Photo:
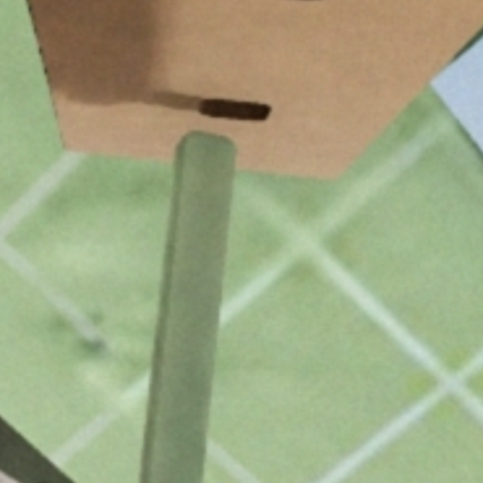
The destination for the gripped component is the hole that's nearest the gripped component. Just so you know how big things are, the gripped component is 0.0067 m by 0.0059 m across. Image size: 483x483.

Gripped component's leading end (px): [206, 141]
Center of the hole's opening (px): [234, 110]
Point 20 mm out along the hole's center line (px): [216, 277]
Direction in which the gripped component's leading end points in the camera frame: [0.11, -0.97, 0.22]
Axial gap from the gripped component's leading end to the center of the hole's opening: 0.44 cm
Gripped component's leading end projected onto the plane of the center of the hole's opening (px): [210, 103]
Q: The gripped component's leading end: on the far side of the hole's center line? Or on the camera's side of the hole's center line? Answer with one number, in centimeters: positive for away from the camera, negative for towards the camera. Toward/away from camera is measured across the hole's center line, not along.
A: -0.17
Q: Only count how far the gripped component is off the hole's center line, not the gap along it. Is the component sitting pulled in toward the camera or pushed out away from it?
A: Pulled in toward the camera, 1.7 mm.
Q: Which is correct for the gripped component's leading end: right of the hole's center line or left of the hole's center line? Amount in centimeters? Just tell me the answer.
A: 0.29 cm left
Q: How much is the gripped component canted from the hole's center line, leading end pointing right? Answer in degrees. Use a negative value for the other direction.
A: 0
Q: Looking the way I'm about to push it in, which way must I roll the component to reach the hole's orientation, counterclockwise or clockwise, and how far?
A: Counterclockwise, 12°.
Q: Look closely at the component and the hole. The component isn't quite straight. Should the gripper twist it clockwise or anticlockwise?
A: anticlockwise
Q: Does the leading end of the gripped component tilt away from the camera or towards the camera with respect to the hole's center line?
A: Away
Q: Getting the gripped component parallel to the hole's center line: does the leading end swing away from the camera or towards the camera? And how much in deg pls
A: 11 degrees towards
